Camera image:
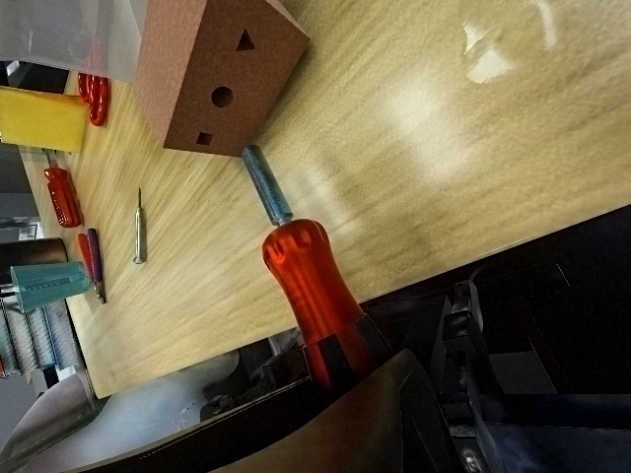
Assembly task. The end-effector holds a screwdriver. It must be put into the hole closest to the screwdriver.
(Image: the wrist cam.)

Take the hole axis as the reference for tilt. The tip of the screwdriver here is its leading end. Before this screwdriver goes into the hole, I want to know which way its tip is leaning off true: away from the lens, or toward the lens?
Away from the lens
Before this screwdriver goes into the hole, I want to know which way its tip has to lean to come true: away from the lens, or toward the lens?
Toward the lens
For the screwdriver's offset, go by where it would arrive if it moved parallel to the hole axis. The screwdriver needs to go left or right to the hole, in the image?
Right
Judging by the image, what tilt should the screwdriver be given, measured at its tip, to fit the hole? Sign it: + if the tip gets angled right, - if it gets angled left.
-6°
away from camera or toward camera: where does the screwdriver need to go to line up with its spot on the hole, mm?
toward camera, 3 mm
